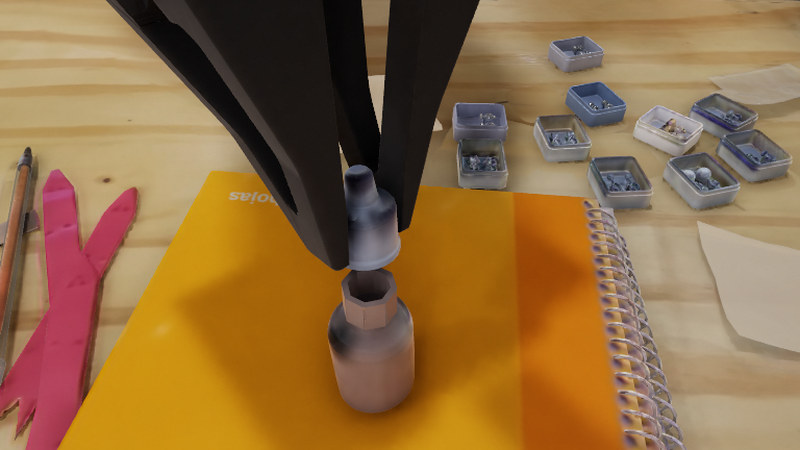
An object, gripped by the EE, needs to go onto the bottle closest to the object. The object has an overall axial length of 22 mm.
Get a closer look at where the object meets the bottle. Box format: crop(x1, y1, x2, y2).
crop(270, 120, 510, 360)
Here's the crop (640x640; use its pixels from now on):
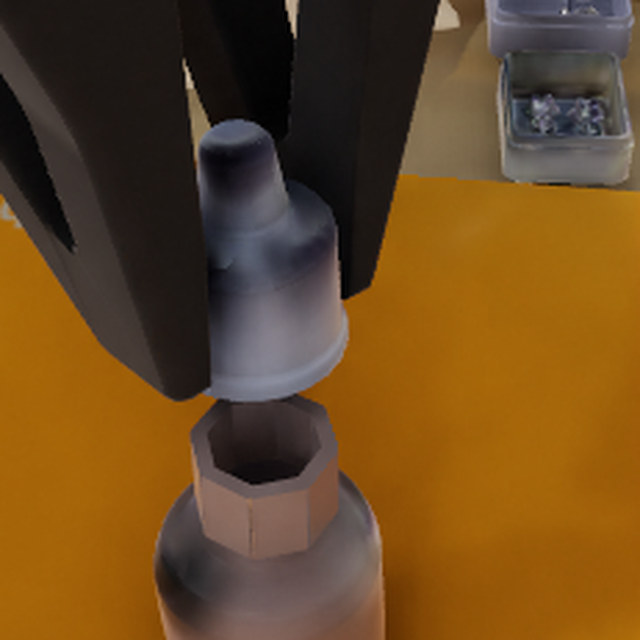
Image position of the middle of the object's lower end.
(253, 338)
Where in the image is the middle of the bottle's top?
(264, 440)
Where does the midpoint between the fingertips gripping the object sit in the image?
(240, 320)
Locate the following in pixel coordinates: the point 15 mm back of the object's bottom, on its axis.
(240, 204)
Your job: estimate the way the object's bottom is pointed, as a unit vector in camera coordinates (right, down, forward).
[0.04, 0.77, 0.64]
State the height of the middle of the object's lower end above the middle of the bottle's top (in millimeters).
1.7
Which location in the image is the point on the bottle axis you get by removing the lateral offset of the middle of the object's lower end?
(263, 427)
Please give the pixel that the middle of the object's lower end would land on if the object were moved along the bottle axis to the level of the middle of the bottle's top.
(254, 352)
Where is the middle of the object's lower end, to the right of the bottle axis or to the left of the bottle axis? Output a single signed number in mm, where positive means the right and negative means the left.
-0.5
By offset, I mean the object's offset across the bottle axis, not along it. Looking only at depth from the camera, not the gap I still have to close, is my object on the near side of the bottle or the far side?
It's on the far side.
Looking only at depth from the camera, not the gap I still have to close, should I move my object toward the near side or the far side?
Toward the near side.
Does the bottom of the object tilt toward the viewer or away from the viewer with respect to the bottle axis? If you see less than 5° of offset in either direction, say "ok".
ok
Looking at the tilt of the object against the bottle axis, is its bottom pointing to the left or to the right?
Right
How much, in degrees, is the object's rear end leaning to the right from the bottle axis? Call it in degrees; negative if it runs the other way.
-2
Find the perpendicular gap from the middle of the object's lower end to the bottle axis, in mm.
10.5
